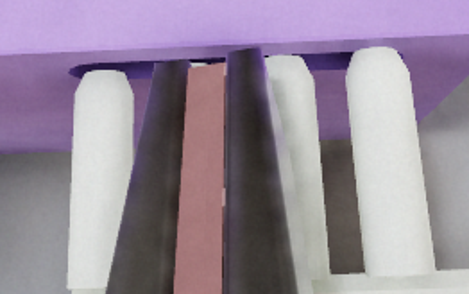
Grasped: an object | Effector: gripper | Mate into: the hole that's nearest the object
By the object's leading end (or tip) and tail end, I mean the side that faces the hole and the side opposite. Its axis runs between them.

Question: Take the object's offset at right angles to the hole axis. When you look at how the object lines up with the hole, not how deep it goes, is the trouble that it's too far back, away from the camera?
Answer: No
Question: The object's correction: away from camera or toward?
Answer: Away from the camera.
